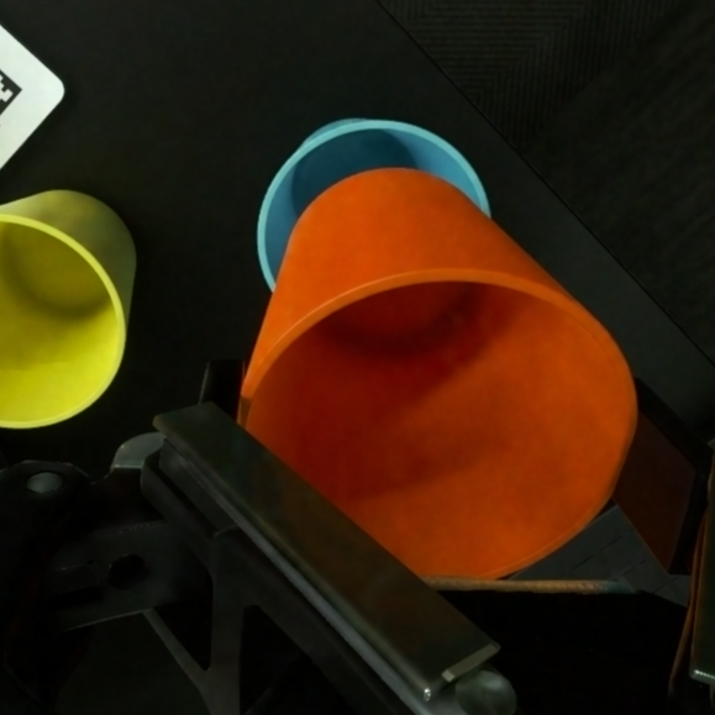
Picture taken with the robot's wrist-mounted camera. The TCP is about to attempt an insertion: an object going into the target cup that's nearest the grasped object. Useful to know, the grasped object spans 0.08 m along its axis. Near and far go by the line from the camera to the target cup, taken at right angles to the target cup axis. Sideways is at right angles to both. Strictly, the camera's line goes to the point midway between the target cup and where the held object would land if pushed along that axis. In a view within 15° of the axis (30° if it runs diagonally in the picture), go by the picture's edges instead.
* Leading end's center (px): x=388, y=263
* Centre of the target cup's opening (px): x=375, y=239
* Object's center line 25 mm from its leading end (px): x=399, y=307
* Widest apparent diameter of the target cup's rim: 221 px
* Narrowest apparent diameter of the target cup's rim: 209 px
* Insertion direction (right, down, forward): [-0.05, -0.34, 0.94]
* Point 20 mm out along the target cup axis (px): x=382, y=257
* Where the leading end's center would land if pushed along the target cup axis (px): x=372, y=225
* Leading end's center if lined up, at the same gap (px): x=391, y=279
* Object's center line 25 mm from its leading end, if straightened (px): x=401, y=294

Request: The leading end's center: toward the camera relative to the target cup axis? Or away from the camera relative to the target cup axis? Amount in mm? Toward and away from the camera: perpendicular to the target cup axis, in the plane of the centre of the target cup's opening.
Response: Toward, 4.7 mm

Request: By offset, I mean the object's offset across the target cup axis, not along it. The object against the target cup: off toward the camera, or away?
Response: toward the camera

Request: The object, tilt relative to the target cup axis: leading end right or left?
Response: Right

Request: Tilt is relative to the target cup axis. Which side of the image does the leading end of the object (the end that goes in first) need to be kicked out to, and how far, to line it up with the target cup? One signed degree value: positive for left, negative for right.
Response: 4°

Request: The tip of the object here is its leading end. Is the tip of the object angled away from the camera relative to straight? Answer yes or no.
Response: no

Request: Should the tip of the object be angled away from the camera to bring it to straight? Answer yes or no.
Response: yes
